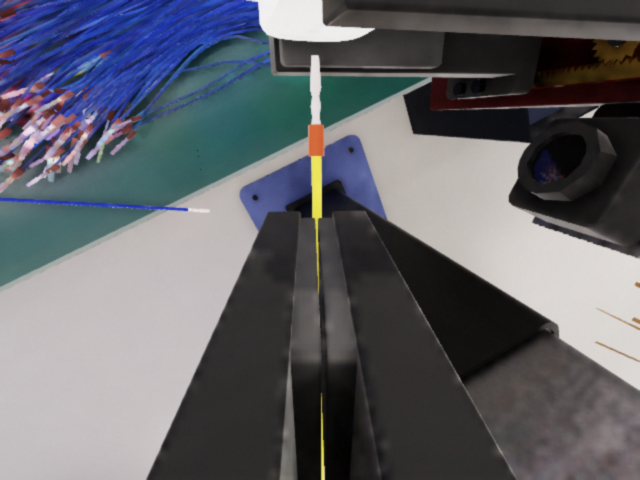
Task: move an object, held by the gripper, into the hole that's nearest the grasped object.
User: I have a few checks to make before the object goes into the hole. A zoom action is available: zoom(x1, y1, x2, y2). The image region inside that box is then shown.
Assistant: zoom(200, 0, 410, 210)
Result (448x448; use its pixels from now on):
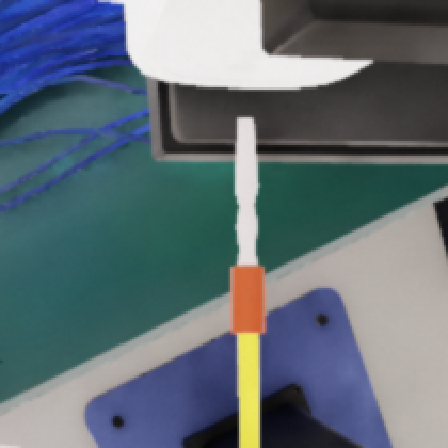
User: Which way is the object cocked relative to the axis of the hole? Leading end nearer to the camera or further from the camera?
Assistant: further
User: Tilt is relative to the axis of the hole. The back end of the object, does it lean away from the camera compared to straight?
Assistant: No
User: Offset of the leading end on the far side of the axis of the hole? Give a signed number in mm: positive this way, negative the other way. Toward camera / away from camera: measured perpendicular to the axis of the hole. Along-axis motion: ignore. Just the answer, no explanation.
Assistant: 0.6
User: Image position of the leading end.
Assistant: (245, 120)
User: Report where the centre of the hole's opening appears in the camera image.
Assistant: (245, 71)
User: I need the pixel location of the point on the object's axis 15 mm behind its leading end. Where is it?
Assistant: (247, 302)
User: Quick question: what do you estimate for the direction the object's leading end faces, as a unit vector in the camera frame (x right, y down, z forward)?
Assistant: [-0.01, -0.98, -0.22]
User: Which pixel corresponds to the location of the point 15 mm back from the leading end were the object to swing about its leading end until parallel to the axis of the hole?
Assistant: (248, 302)
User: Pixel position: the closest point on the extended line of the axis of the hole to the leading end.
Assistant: (246, 119)
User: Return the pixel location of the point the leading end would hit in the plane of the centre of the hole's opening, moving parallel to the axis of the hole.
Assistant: (244, 73)
